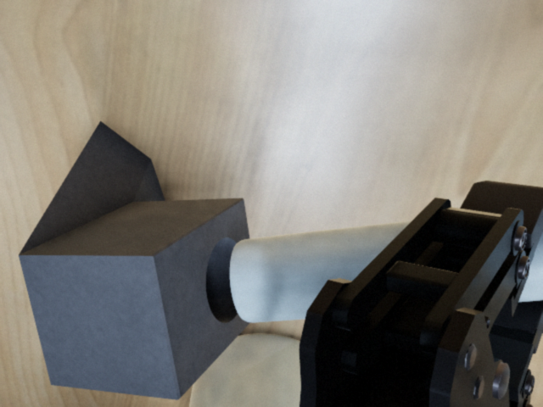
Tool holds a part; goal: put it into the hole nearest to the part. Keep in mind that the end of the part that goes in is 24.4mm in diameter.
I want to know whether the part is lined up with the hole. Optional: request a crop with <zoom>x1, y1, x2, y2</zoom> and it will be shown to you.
<zoom>50, 117, 340, 407</zoom>
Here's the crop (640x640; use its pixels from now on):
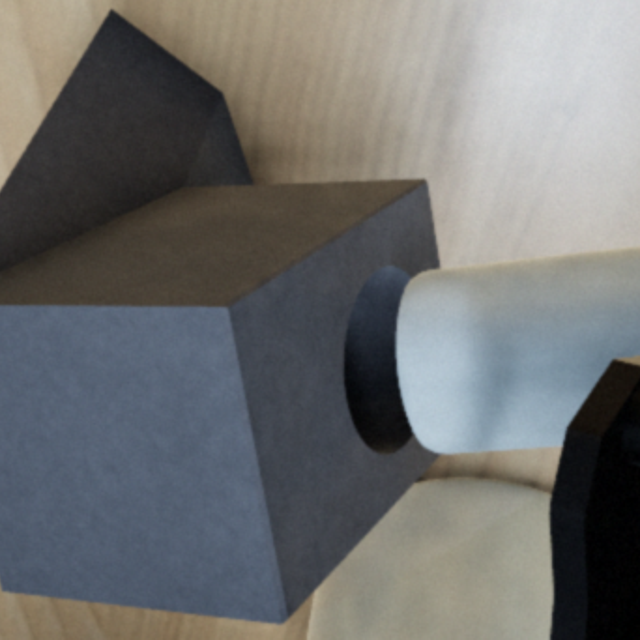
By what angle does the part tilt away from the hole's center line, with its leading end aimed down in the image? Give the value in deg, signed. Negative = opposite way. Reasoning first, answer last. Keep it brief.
Leading end at (424,362)
20 mm back along its center line: (570,348)
If it were straight, that would be at (565,365)
The difference has a component of 17.5 px up in the image
At about 7.86 px/mm, that's 17.5 / 7.86 = 2.2 mm
Its tail end leans asin(2.2 / 20) = 6° that way, so its leading end points down in the image
Answer: 6
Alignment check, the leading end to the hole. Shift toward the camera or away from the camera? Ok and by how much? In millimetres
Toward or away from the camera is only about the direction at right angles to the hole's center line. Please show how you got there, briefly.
Leading end at (424,362), hole at (390,359)
Gap along the axis ≈ 9.7 mm
Pushed straight in, it lands at (361,360)
Its miss has a component of 29.2 px toward the camera
Scale that way ≈ 3.46 px/mm
Offset = 29.2 / 3.46 = 8.4 mm
Answer: Away, 8.4 mm
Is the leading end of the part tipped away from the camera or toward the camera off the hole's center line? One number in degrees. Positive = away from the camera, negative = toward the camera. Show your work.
If it were straight, the part would be seen about 63° from end-on
It's seen about 70° from end-on
Its tail end leans 70 - 63 = 7° away from the camera, so its leading end points toward the camera
Answer: -7
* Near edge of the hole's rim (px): (343,358)
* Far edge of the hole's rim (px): (432,360)
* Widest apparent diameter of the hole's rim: 188 px
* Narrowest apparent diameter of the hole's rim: 88 px
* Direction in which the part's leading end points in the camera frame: [-0.95, 0.12, 0.28]
